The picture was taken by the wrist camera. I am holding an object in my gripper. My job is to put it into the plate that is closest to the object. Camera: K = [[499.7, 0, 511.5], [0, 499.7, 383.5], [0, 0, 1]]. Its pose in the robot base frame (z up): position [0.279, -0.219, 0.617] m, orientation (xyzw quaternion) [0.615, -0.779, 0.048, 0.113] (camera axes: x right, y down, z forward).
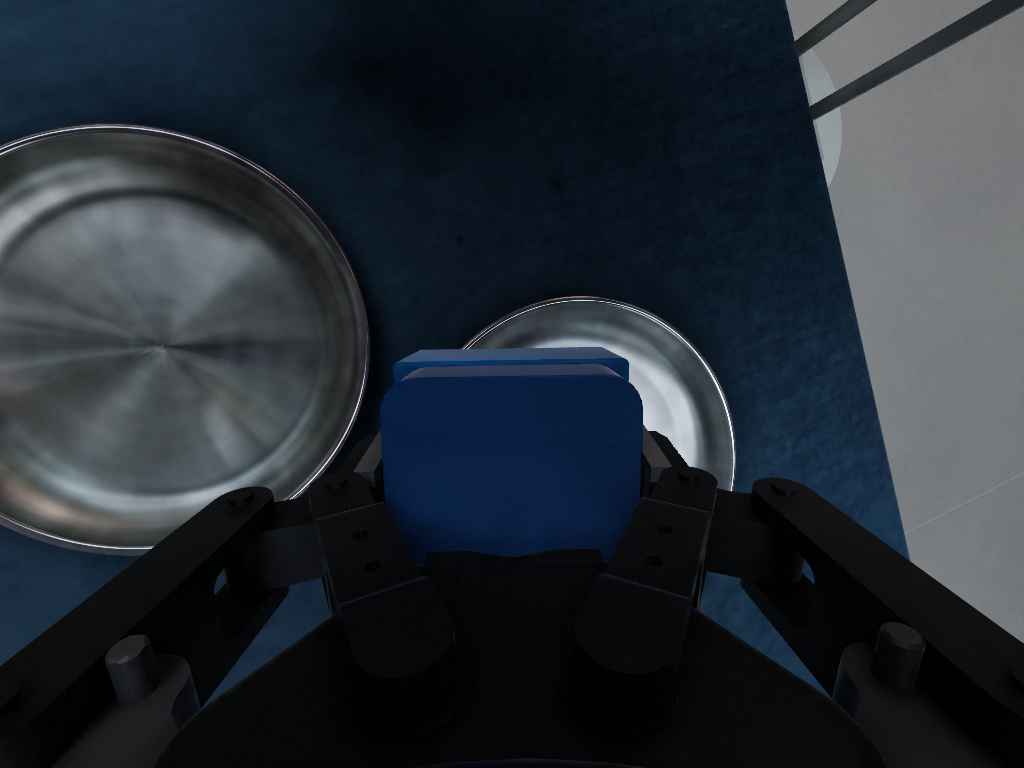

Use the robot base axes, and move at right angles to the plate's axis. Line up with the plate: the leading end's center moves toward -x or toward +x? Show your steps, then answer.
Move to the right ≈ 34.4 mm, along [-0.22, -0.97, 0.00]
Move toward the bottom of the picture ≈ 18.5 mm, along [-0.97, 0.22, 0.00]
x: 34.4 × -0.22 + 18.5 × -0.97 = -25.5 mm
=> -x
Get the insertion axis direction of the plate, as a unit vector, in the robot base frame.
[0.00, 0.00, -1.00]
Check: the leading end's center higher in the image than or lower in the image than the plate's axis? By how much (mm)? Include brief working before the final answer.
Leading end at (512, 438), plate at (585, 473)
Gap along the axis ≈ 19.1 mm
Pushed straight in, it lands at (500, 430)
Its miss has a component of 47.1 px toward the top of the picture
Scale that way ≈ 2.54 px/mm
Offset = 47.1 / 2.54 = 18.5 mm
=> Higher, 18.5 mm
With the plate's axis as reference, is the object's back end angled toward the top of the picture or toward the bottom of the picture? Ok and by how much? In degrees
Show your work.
Leading end at (512, 438)
50 mm back along its center line: (512, 494)
If it were straight, that would be at (560, 473)
The difference has a component of 19.2 px toward the bottom of the picture
At about 4.03 px/mm, that's 19.2 / 4.03 = 4.8 mm
Its back end leans asin(4.8 / 50) = 6° that way, so its leading end points toward the top of the picture
=> Down, 6°
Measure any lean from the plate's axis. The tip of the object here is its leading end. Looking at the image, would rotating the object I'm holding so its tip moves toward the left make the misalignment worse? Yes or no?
No
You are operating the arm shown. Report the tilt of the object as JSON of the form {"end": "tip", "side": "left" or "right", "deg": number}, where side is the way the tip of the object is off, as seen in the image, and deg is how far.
{"end": "tip", "side": "right", "deg": 14}
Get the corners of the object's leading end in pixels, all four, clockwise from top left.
(417, 349), (604, 346), (602, 523), (425, 526)
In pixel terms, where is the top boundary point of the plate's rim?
(586, 303)
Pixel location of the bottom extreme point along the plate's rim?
(583, 635)
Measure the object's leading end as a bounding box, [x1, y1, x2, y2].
[417, 346, 604, 526]
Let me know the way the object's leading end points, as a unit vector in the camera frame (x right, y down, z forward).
[0.00, -0.16, 0.99]
